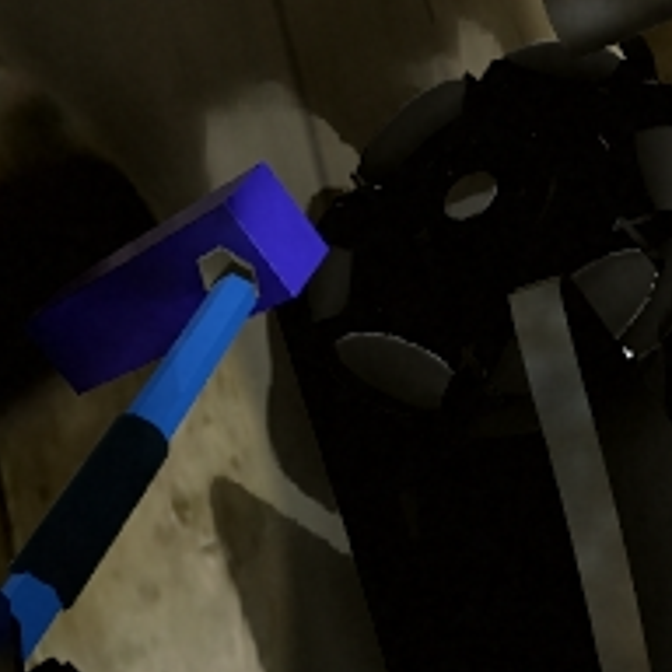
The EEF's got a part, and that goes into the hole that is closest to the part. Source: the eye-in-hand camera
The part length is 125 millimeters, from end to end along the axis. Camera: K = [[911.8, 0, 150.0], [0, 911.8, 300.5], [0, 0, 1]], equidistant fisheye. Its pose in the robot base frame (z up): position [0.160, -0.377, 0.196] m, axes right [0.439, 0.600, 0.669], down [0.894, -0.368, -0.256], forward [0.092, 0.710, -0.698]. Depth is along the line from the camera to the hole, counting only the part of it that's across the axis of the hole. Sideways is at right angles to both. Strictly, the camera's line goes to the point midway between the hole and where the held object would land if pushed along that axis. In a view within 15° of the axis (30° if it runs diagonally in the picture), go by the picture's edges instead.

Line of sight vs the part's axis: 44°
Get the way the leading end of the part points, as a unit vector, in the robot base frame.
[-0.27, 0.96, -0.02]
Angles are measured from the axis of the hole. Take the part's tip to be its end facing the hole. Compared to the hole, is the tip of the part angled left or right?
Left.
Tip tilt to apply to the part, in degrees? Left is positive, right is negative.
-4°
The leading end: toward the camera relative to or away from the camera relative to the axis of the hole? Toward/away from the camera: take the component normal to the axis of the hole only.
Toward
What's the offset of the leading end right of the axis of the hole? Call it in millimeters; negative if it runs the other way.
+3
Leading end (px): [236, 291]
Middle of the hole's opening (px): [228, 278]
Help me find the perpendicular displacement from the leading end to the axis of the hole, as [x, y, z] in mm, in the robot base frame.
[-1.4, -0.3, -4.7]
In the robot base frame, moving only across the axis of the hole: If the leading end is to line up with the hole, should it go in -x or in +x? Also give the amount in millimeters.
-x, 1 mm
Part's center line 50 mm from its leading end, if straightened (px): [113, 445]
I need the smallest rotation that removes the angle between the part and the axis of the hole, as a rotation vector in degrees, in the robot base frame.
[1, 0, -3]
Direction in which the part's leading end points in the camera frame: [0.45, -0.59, 0.67]
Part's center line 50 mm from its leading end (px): [127, 457]
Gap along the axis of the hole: 6 mm
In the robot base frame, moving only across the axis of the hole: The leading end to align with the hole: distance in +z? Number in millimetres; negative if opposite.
-5
